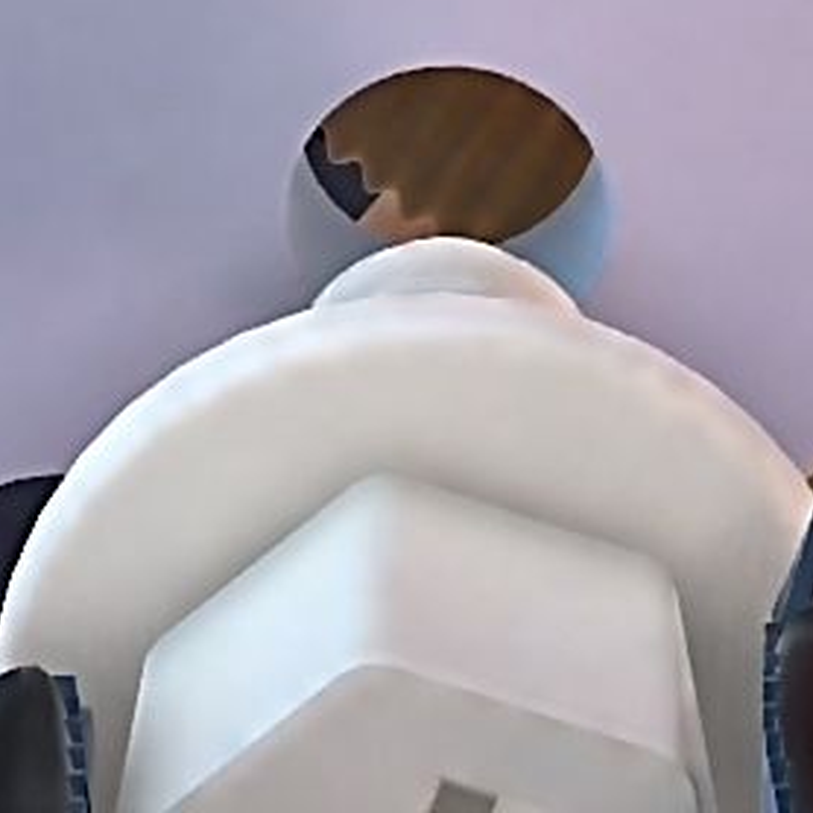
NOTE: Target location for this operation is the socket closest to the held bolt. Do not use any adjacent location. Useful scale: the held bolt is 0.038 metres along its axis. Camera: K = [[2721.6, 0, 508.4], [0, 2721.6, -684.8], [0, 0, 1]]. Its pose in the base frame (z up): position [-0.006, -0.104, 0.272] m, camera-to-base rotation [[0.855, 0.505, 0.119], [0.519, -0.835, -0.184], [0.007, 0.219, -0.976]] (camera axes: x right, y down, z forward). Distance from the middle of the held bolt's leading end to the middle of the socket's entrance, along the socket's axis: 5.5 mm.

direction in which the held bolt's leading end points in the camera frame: [-0.01, -0.15, 0.99]
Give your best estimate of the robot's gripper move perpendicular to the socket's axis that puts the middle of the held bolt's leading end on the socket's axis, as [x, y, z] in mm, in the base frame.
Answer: [-1.7, 3.7, 0.0]
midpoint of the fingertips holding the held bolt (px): [434, 751]
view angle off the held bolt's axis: 29°
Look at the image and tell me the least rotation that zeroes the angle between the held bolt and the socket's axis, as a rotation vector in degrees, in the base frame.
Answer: [3, 2, 0]
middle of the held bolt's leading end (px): [437, 355]
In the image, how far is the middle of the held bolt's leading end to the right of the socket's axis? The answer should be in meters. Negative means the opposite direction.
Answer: -0.0003
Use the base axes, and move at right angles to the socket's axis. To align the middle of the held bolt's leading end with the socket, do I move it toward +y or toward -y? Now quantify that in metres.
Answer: +y, 0.0037 m
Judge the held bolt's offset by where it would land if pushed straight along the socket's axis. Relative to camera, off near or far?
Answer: Far
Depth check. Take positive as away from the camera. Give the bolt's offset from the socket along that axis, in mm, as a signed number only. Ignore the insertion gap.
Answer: +4.0
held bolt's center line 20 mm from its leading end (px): [427, 623]
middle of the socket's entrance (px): [447, 213]
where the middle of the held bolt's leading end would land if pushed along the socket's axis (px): [439, 288]
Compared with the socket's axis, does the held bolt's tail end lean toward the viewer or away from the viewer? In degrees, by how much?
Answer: toward, 4°
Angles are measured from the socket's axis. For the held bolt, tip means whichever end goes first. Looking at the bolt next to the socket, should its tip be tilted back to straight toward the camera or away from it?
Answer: Its tip should be tilted back toward the camera.
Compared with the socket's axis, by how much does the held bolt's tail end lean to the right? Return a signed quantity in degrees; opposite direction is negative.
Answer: 0
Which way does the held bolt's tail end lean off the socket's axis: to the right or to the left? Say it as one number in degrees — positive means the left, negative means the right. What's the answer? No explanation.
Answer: 0
